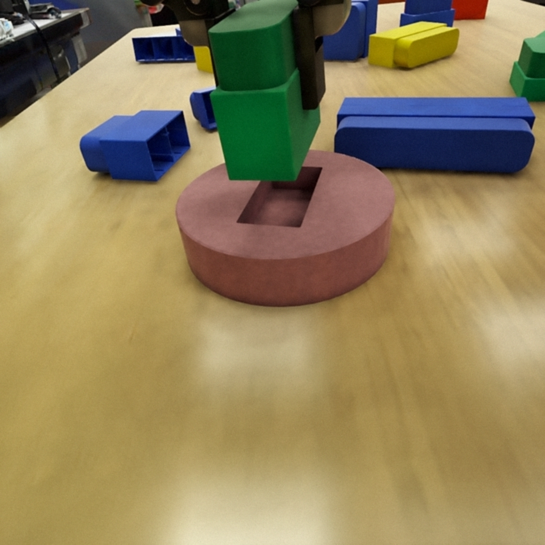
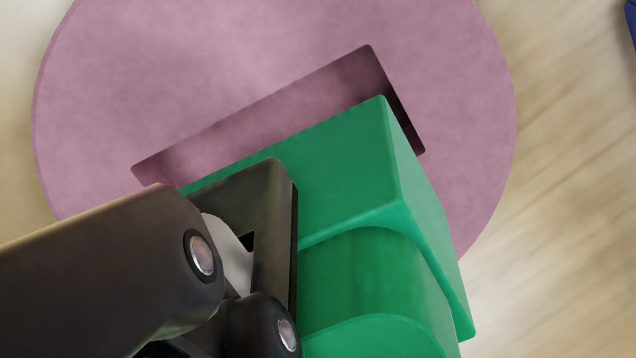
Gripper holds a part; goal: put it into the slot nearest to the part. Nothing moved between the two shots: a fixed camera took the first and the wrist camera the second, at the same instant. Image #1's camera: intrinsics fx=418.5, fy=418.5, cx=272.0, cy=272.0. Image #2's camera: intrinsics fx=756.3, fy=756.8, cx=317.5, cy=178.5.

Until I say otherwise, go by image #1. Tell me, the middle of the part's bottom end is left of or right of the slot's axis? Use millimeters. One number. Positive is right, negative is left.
-0.6
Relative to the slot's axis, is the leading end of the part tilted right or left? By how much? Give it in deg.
Right, 3.1 degrees
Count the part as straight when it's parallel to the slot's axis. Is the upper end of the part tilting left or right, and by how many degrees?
Left, 3.1 degrees
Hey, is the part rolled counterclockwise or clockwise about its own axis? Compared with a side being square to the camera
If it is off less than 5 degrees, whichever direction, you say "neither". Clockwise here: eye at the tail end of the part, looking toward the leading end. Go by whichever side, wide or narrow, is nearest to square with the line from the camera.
Clockwise
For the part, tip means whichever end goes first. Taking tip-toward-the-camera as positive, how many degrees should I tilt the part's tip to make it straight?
1.9 degrees
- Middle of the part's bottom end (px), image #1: (278, 148)
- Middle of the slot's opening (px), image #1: (283, 192)
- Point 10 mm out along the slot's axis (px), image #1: (281, 175)
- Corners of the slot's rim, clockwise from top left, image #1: (269, 165), (322, 167), (300, 227), (235, 222)
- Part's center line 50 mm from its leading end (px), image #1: (263, 34)
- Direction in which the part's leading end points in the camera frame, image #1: [0.14, 0.75, 0.65]
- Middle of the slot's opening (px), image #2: (278, 159)
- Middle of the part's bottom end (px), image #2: (278, 216)
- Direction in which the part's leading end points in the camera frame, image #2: [0.00, -0.51, 0.86]
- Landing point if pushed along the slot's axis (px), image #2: (277, 158)
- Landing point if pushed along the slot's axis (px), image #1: (282, 192)
